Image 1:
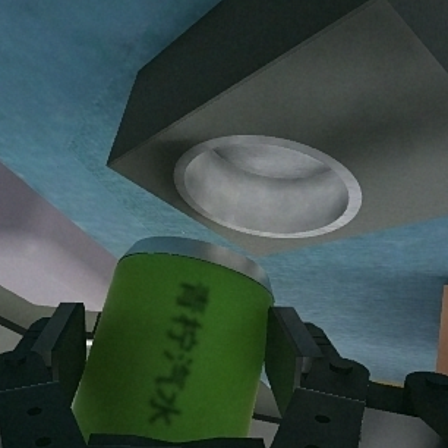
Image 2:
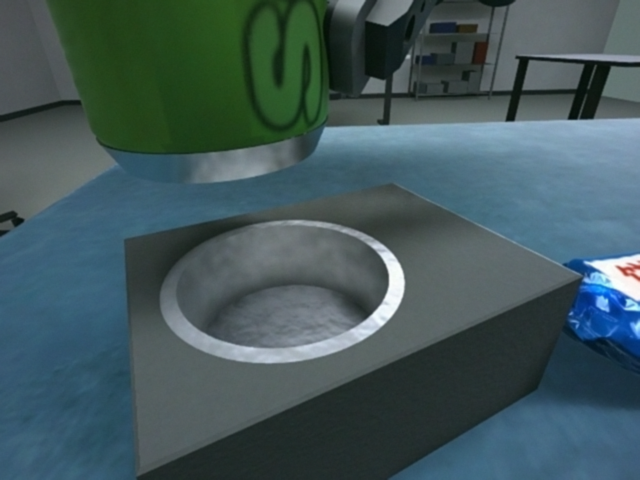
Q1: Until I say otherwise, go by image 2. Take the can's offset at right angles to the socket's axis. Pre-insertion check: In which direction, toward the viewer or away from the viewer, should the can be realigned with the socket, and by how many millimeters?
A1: Toward the viewer, 9.9 mm

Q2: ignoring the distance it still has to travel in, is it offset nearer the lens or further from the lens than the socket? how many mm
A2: further from the lens, 9.9 mm

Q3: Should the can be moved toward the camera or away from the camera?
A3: toward the camera

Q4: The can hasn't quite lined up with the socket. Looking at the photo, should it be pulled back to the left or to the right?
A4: It should be pulled back to the right.

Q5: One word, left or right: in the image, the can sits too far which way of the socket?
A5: left

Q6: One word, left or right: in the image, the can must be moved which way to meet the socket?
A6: right

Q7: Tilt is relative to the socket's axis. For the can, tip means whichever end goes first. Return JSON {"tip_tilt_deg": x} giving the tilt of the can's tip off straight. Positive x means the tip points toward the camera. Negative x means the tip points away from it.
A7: {"tip_tilt_deg": -2}

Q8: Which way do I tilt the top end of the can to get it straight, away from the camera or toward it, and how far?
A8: Away from the camera, 2 degrees
